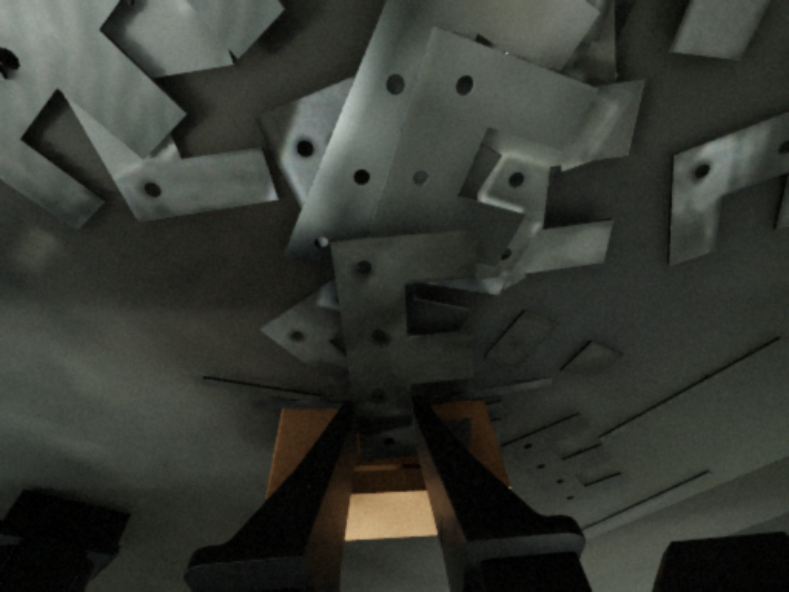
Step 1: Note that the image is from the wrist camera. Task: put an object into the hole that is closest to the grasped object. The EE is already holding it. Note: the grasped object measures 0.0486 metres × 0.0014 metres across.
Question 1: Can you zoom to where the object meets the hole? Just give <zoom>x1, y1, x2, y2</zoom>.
<zoom>210, 190, 540, 520</zoom>
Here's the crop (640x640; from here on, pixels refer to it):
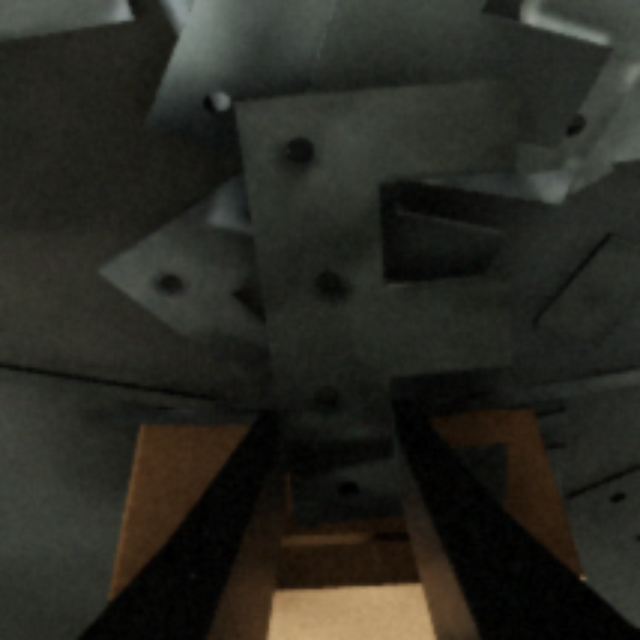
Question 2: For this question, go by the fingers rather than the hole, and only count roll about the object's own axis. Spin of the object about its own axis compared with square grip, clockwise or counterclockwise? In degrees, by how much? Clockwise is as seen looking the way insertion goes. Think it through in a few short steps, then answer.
Across its leading end, its midline runs from (296, 524) to (505, 501)
Square in the fingers, that would run from (296, 522) to (506, 504)
So it's rolled about 1° counterclockwise
So: counterclockwise, 1°
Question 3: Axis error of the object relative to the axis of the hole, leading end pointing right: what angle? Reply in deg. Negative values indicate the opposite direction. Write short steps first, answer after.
Leading end at (401, 513)
50 mm back along its center line: (391, 336)
If it were straight, that would be at (420, 366)
The difference has a component of 33.1 px left
At about 5.11 px/mm, that's 33.1 / 5.11 = 6.5 mm
Its tail end leans asin(6.5 / 50) = 7° that way, so its leading end points right
So: +7
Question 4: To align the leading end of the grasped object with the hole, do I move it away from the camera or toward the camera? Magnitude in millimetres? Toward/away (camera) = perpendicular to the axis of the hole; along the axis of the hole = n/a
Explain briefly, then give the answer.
Leading end at (401, 513), hole at (386, 537)
Gap along the axis ≈ 6.4 mm
Pushed straight in, it lands at (399, 528)
Its miss has a component of 10.4 px away from the camera
Scale that way ≈ 3.98 px/mm
Offset = 10.4 / 3.98 = 2.6 mm
So: toward, 2.6 mm
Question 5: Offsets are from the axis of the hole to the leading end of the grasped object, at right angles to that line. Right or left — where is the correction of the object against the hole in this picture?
Left
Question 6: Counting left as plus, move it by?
2.6 mm
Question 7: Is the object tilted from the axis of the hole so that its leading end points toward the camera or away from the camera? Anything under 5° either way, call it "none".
toward
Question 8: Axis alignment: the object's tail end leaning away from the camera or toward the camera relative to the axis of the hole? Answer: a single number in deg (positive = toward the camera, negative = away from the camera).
-9
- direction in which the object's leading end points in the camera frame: [0.07, 0.89, 0.45]
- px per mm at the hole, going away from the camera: 4.0
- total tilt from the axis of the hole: 12°
